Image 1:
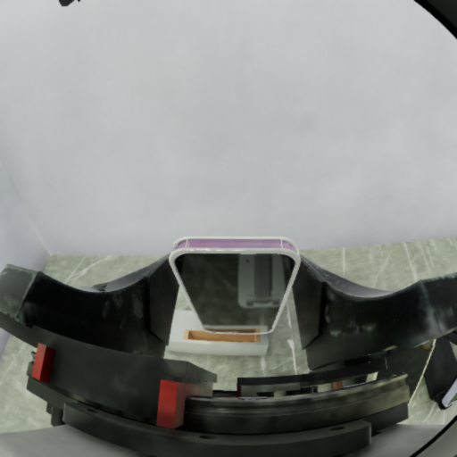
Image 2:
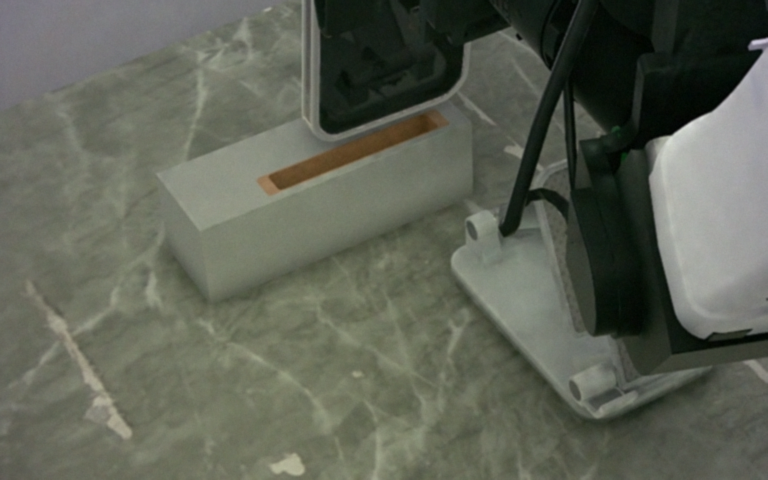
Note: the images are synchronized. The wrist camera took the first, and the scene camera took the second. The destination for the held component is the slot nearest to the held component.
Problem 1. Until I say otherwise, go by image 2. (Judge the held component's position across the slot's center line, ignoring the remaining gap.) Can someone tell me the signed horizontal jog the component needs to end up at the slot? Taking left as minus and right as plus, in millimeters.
-14 mm
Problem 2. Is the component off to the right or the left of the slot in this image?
The right
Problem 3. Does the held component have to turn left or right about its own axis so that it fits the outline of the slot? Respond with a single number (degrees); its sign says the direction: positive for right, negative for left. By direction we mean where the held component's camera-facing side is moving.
0
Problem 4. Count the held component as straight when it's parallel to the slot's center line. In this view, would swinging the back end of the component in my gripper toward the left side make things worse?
No
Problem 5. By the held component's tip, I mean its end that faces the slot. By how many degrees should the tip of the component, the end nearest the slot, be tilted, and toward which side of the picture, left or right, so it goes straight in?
4° to the right
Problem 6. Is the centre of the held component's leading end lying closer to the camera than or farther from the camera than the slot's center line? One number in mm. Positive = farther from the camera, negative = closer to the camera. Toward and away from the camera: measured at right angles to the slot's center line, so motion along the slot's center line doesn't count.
13
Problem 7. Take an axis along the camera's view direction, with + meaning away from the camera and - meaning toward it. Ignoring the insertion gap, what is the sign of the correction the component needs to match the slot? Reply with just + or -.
-
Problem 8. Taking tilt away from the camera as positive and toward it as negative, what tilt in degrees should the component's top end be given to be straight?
+4°
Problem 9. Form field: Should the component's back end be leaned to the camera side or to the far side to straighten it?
The back end should be leaned 4° to the far side.
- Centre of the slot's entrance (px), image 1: x=221, y=336
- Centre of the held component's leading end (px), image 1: x=237, y=330
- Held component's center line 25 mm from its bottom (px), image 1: x=237, y=322
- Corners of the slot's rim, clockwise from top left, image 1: x=189, y=330, x=255, y=332, x=255, y=341, x=187, y=339
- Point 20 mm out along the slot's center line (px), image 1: x=219, y=329
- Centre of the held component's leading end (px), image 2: x=384, y=115
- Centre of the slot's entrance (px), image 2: x=354, y=151
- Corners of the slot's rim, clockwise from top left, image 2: x=267, y=175, x=425, y=113, x=439, y=127, x=279, y=190
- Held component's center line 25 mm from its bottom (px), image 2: x=387, y=70
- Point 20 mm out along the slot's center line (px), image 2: x=351, y=114
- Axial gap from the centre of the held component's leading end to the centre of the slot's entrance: 8 mm
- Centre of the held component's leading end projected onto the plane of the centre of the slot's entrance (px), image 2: x=385, y=129
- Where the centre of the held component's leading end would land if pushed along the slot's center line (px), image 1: x=238, y=332
